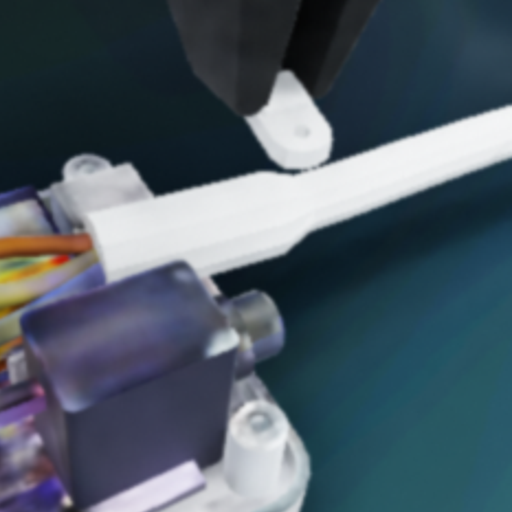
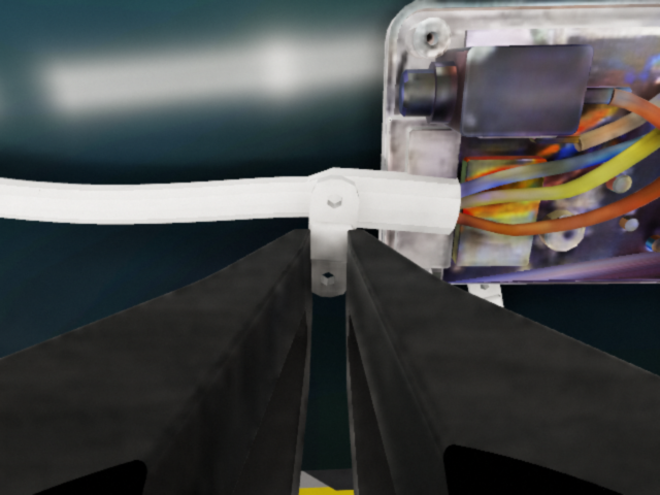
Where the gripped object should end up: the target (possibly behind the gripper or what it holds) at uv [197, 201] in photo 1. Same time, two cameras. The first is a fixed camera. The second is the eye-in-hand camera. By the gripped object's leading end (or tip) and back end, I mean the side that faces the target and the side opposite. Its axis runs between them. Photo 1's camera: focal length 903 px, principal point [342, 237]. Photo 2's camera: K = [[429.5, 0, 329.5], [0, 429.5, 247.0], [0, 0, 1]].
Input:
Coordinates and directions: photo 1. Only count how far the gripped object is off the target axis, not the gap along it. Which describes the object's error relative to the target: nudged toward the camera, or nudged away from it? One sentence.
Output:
It's nudged away from the camera.
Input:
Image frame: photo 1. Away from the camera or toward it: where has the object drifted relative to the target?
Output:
Away from it
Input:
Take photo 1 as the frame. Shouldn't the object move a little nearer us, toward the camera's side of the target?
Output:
Yes
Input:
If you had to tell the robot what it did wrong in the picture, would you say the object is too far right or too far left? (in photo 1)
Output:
I'd say it's too far right.
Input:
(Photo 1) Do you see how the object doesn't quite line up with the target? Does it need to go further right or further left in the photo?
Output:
It needs to go further left.
